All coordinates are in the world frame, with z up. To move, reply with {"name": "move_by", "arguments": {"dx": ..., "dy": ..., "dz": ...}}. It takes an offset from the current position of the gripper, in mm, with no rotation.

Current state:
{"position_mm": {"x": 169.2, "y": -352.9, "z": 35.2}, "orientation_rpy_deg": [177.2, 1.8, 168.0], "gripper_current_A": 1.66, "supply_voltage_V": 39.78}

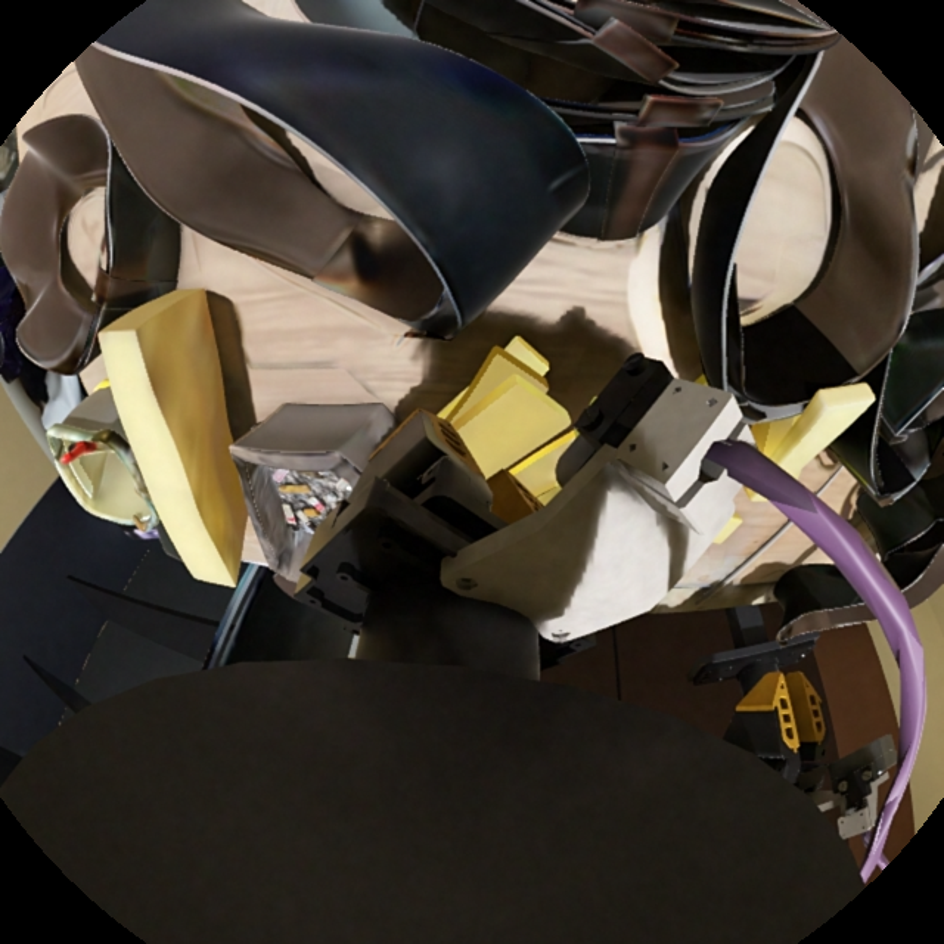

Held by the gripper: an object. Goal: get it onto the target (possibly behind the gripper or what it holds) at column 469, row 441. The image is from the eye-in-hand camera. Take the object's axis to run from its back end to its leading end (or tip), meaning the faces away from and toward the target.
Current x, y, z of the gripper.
{"x": 169.2, "y": -352.9, "z": 35.2}
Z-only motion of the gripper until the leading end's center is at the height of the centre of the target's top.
{"name": "move_by", "arguments": {"dx": 0.0, "dy": 0.0, "dz": -8.4}}
